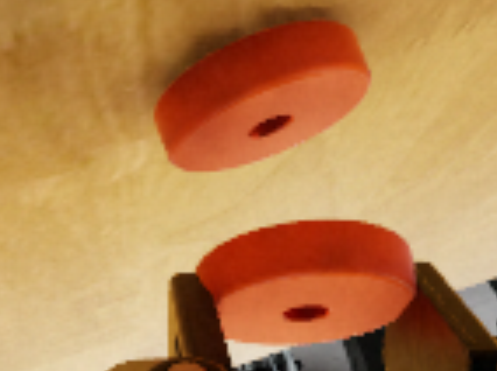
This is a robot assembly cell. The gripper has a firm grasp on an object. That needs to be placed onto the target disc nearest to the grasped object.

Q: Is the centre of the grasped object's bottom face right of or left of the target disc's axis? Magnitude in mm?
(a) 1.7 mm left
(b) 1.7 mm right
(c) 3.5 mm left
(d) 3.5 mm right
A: c
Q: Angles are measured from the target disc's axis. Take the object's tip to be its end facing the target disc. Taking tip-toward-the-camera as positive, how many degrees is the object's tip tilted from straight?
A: -13 degrees
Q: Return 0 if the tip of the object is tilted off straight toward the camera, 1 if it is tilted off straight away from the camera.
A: 1
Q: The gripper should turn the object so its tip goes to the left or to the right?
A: So the tip goes to the left.
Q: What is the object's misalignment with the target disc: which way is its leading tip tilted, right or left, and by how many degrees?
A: Right, 13 degrees
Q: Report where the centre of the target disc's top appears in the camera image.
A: (270, 126)
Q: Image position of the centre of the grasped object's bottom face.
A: (300, 262)
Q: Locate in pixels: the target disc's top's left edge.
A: (171, 168)
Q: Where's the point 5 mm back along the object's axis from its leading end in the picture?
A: (303, 289)
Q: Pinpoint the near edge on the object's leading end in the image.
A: (289, 218)
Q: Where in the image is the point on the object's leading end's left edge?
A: (196, 279)
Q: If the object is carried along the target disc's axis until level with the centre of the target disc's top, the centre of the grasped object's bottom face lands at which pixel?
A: (254, 139)
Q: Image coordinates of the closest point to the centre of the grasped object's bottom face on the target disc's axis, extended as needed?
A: (318, 252)
